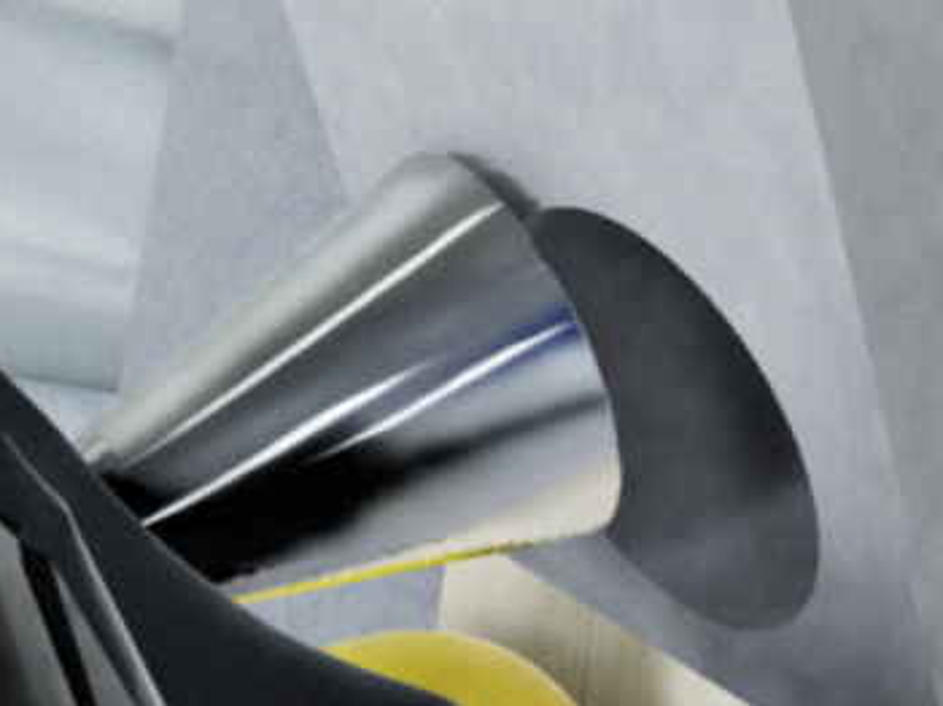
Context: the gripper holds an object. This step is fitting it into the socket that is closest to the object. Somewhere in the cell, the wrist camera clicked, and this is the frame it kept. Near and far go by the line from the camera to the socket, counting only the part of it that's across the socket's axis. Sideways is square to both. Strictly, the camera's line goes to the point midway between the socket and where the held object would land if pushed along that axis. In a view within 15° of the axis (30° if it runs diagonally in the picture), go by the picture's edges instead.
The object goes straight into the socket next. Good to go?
Not yet. Tilt the object's back end 2° toward the bottom of the picture and 4° to the near side, pivoting on its leading end. Move the object 13.0 mm toward the bottom of the picture and 12.0 mm to the near side. Then guide it straight in.
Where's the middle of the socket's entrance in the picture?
(640, 420)
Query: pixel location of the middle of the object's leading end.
(495, 343)
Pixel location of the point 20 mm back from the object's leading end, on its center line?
(319, 429)
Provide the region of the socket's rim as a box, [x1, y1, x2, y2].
[499, 207, 819, 630]
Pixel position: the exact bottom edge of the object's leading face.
(594, 534)
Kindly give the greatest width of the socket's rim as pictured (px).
480 px
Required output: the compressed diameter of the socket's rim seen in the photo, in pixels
225 px
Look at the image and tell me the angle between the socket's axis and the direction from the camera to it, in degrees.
62°
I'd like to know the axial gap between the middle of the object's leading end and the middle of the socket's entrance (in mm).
3.4 mm
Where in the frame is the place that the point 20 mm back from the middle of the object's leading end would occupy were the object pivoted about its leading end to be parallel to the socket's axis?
(325, 434)
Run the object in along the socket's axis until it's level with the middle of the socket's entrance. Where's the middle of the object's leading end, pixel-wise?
(522, 329)
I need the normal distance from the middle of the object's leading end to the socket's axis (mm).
17.7 mm
